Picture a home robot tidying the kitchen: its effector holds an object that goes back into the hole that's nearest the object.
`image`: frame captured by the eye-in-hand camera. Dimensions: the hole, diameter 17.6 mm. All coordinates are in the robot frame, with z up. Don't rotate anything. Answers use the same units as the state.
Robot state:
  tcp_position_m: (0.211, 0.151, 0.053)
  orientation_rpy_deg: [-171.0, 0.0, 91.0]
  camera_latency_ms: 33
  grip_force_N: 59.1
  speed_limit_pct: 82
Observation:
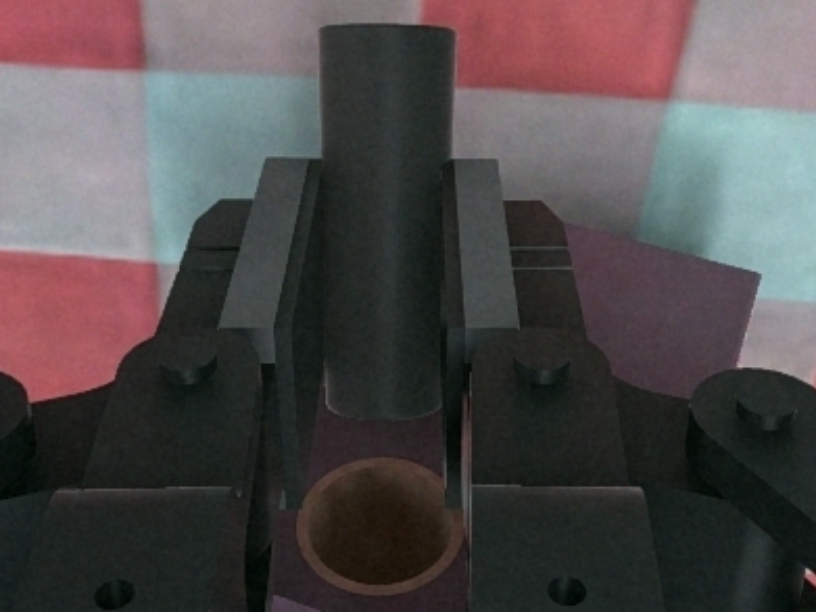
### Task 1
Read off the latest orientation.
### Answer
[-171.0, 0.0, 91.0]
